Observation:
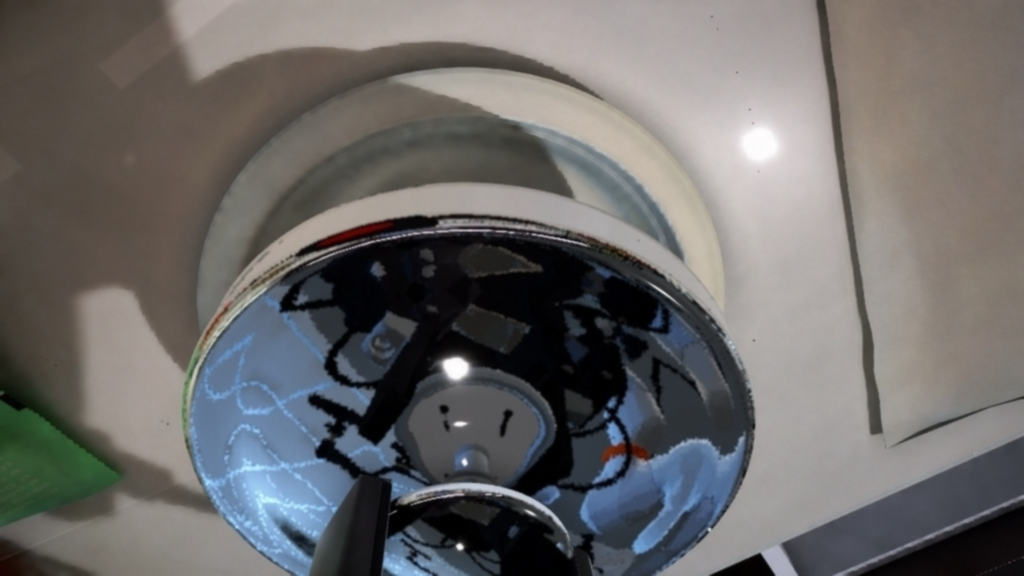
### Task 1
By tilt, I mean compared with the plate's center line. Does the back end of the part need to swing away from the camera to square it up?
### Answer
No
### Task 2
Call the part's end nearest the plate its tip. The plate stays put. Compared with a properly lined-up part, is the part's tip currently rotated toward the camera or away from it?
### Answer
The tip is rotated 5° toward the camera.
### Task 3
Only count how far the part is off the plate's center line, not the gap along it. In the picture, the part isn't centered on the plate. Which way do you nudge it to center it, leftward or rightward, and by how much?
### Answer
Leftward, 1 mm
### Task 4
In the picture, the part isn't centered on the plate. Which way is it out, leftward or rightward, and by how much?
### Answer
Rightward, 1 mm
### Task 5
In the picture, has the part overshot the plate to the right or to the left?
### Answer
It has overshot to the right.
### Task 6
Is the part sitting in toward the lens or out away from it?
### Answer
out
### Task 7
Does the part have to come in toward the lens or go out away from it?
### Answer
in
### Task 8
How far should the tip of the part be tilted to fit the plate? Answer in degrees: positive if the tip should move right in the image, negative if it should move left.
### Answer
-4°
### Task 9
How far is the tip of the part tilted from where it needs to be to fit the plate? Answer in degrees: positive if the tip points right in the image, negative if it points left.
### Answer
+4°
